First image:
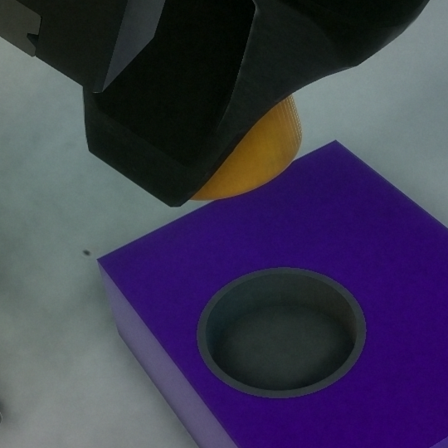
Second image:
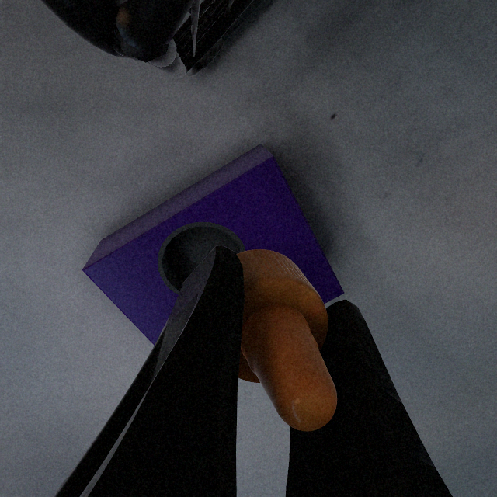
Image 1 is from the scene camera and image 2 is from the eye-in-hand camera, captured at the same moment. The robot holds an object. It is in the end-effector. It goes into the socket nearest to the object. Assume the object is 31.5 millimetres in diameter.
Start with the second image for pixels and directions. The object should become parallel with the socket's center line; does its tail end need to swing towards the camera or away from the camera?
Away
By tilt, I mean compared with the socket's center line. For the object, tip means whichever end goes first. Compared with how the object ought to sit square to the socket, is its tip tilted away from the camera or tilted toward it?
Away from the camera
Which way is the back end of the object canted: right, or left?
It's canted right.
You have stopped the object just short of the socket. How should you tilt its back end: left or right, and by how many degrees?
Left, 5°
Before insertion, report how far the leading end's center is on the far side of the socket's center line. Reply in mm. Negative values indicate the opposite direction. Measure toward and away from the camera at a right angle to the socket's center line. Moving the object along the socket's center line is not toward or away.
-6
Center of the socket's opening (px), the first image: (280, 328)
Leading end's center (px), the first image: (224, 151)
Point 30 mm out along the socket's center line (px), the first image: (269, 227)
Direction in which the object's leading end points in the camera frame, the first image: [0.27, 0.75, 0.60]
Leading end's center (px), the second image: (254, 298)
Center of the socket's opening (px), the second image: (203, 263)
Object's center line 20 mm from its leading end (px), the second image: (273, 335)
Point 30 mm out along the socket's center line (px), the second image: (204, 307)
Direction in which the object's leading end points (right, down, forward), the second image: [-0.21, -0.31, 0.93]
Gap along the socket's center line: 38 mm
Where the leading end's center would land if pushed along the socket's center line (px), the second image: (240, 245)
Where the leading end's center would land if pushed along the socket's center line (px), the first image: (242, 279)
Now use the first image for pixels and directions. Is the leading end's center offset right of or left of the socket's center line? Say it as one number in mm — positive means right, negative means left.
-7
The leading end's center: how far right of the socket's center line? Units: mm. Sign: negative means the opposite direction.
-7
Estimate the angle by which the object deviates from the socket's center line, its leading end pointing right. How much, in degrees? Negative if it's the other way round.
7
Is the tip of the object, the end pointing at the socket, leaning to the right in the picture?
Yes
